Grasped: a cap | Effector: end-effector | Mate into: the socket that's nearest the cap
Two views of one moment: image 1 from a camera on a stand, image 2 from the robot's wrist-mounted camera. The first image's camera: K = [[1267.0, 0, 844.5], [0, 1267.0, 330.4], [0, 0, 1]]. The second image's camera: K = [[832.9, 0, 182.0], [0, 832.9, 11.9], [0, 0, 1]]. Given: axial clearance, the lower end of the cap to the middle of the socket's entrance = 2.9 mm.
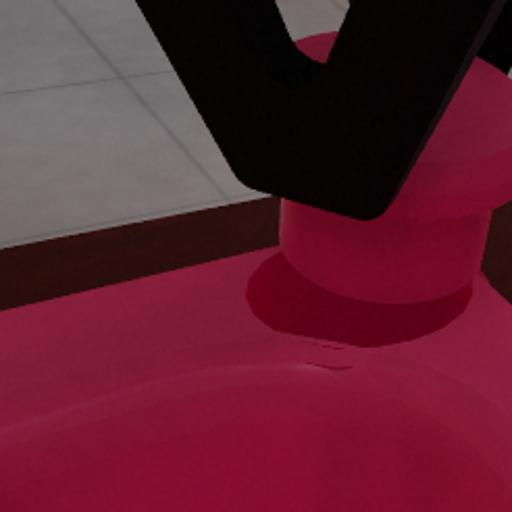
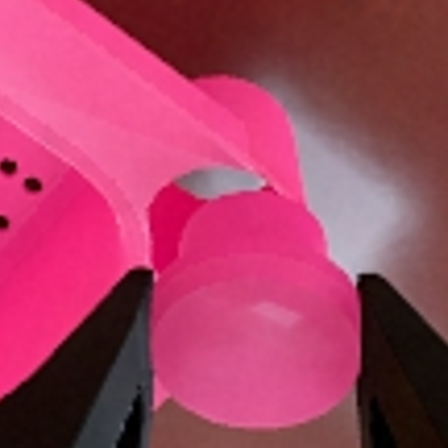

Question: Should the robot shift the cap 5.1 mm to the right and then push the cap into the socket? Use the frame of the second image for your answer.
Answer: Not yet. That move goes the wrong way. Swing the cap's back end 9° toward the viewer, pivoting on its leading end. Move the cap 5.1 mm to the left. Then guide it straight in.
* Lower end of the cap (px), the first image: (383, 244)
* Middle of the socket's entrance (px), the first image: (362, 287)
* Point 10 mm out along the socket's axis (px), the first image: (358, 209)
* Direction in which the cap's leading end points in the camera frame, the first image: [-0.31, 0.77, 0.56]
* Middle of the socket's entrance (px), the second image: (219, 236)
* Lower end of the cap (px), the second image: (253, 249)
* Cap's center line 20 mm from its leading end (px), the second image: (254, 357)
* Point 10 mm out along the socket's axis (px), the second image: (219, 275)
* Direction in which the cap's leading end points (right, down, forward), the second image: [0.07, -0.44, 0.89]
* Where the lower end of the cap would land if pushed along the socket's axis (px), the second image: (252, 238)
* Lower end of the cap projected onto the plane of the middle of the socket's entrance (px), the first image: (384, 265)
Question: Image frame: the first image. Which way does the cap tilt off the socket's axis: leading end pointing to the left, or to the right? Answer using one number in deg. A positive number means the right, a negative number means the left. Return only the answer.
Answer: -7
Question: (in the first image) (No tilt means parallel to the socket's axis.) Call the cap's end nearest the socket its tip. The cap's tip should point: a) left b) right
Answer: b
